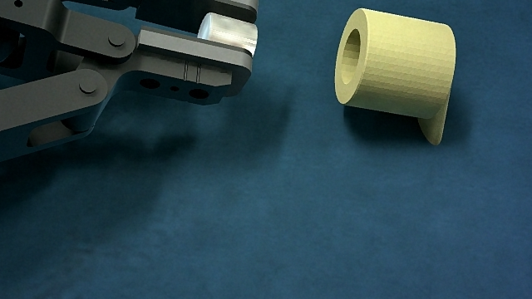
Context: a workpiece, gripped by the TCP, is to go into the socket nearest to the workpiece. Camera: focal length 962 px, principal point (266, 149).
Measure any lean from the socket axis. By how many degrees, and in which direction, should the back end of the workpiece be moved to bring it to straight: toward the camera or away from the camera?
5°, away from the camera
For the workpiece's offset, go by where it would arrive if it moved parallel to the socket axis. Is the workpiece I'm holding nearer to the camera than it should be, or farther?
It's farther than it should be.
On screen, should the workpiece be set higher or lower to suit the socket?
higher
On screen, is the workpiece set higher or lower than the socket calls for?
lower
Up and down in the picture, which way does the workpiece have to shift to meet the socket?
Up
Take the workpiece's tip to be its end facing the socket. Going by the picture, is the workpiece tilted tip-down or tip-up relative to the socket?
tip-down
